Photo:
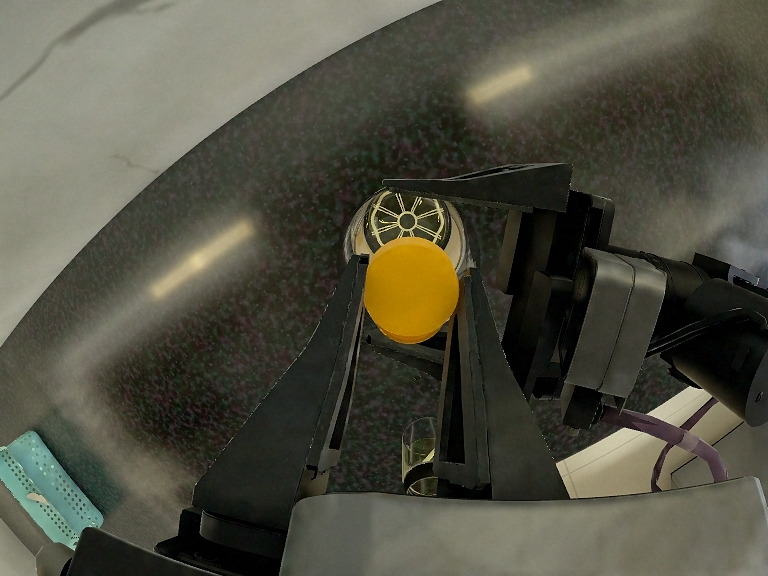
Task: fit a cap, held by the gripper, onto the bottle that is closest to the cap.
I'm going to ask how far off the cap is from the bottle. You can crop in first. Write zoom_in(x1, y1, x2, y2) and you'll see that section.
zoom_in(280, 150, 500, 370)
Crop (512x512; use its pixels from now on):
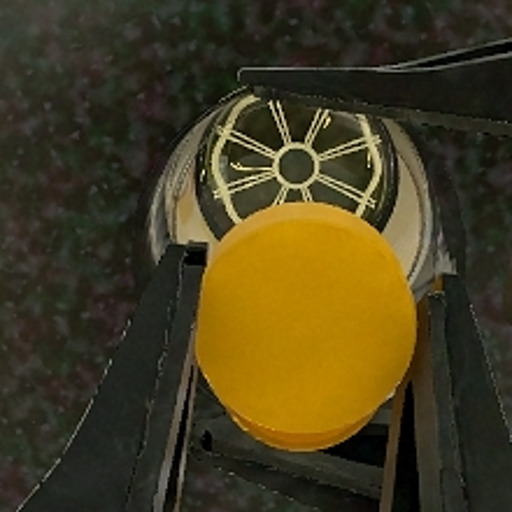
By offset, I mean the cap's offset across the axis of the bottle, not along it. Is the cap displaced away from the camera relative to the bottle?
No
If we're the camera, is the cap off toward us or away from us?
toward us
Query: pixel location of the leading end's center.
(303, 305)
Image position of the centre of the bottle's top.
(302, 373)
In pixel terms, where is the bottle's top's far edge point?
(305, 453)
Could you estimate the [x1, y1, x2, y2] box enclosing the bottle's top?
[215, 289, 389, 453]
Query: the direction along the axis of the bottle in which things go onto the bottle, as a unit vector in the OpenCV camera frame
[0.05, -0.27, 0.96]
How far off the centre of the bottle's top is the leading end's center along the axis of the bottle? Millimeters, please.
2.1 mm
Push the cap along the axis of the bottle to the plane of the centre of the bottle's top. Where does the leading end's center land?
(303, 301)
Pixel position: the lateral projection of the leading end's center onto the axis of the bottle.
(302, 378)
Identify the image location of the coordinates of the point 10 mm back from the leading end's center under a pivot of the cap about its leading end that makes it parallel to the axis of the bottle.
(304, 325)
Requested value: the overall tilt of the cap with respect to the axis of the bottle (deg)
1°
